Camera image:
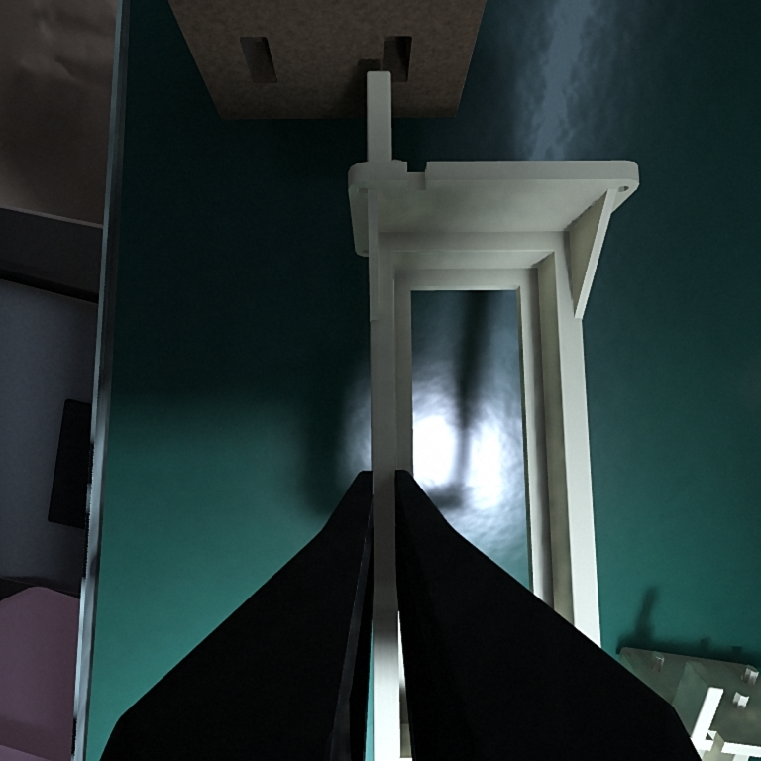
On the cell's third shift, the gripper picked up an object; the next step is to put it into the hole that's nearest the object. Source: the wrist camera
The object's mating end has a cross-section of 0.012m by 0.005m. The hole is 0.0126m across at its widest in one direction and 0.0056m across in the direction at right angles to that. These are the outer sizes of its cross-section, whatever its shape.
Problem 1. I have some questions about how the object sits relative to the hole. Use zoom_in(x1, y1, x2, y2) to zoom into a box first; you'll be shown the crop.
zoom_in(250, 30, 520, 300)
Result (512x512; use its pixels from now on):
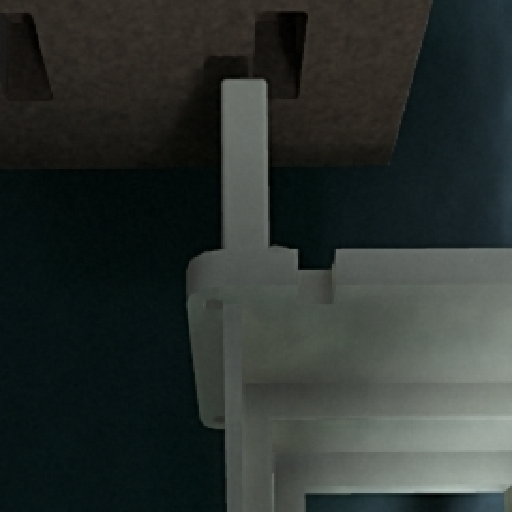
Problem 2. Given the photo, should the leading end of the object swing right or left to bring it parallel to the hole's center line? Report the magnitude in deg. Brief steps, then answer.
Leading end at [243, 115]
30 mm back along its center line: [246, 365]
If it were straight, that would be at [251, 362]
The difference has a component of 5.5 px left
At about 9.04 px/mm, that's 5.5 / 9.04 = 0.6 mm
Its tail end leans asin(0.6 / 30) = 1° that way, so its leading end points right
Final answer: left, 1 deg
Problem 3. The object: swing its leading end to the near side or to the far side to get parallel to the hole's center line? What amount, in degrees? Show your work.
Leading end at [243, 115]
30 mm back along its center line: [246, 365]
If it were straight, that would be at [251, 362]
The difference has a component of 2.3 px to the far side
At about 4.16 px/mm, that's 2.3 / 4.16 = 0.6 mm
Its tail end leans asin(0.6 / 30) = 1° that way, so its leading end points to the near side
Final answer: far side, 1 deg
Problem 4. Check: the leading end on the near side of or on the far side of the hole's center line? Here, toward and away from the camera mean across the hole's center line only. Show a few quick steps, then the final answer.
Leading end at [243, 115], hole at [278, 58]
Gap along the axis ≈ 5.7 mm
Pushed straight in, it lands at [242, 70]
Its miss has a component of 10.1 px to the far side
Scale that way ≈ 6.83 px/mm
Offset = 10.1 / 6.83 = 1.5 mm
Final answer: far side
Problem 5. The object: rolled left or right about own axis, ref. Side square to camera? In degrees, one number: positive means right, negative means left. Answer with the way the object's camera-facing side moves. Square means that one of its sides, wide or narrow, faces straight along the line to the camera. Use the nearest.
+1
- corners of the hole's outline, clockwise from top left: [255, 11], [308, 11], [298, 99], [252, 99]
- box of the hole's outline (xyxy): [252, 11, 308, 99]
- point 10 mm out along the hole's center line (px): [281, 138]
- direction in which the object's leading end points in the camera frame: [-0.01, -0.99, 0.12]
